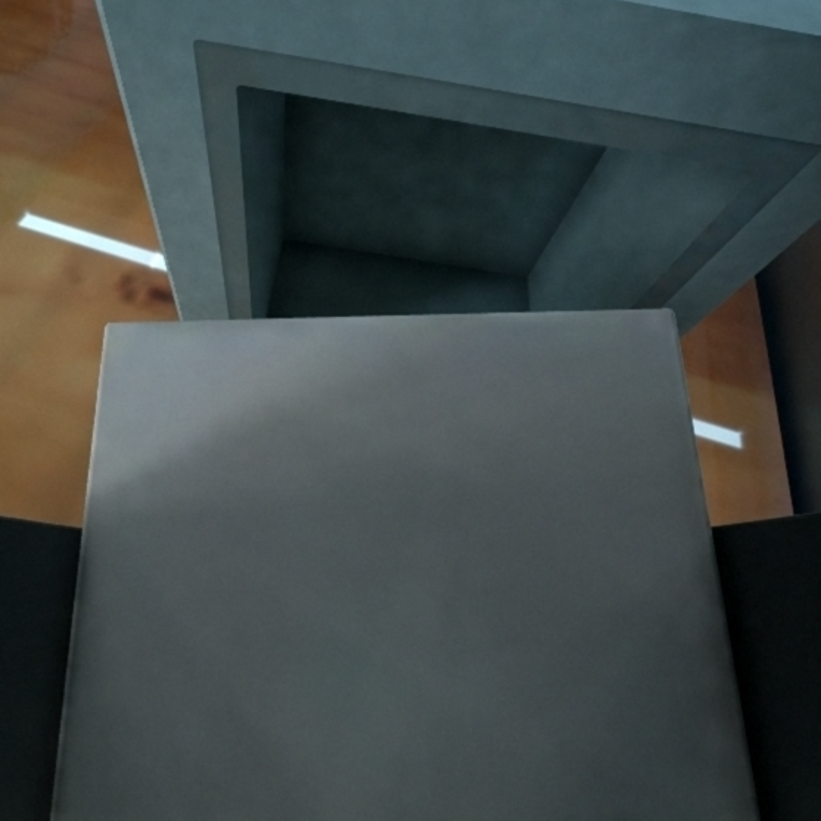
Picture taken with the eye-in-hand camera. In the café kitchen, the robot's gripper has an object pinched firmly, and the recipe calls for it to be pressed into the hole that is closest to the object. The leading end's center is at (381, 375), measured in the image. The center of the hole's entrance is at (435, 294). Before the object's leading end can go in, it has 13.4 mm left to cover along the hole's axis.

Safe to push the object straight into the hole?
Not yet. Swing the object's back end 5° left and 18° closer to the camera, pivoting on its leading end. Turn it 9° clockwise, as seen from its back end. Shift the object 7.7 mm right and 3.9 mm closer to the camera. Then guide it straight in.
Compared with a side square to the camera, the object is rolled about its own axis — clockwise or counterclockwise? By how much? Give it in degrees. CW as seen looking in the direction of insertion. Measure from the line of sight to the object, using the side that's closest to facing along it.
0°
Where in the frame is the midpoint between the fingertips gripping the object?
(377, 573)
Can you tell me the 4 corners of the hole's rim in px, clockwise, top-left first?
(235, 84), (758, 171), (539, 404), (254, 363)
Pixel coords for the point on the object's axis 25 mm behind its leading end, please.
(385, 545)
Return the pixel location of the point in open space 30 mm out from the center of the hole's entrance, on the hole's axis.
(431, 473)
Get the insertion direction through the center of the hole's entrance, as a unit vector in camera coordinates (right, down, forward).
[0.10, -0.84, 0.53]
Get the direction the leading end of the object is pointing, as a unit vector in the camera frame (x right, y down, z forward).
[-0.01, -0.97, 0.26]
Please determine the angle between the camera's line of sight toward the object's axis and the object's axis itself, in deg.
78
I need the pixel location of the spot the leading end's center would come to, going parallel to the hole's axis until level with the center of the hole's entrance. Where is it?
(387, 306)
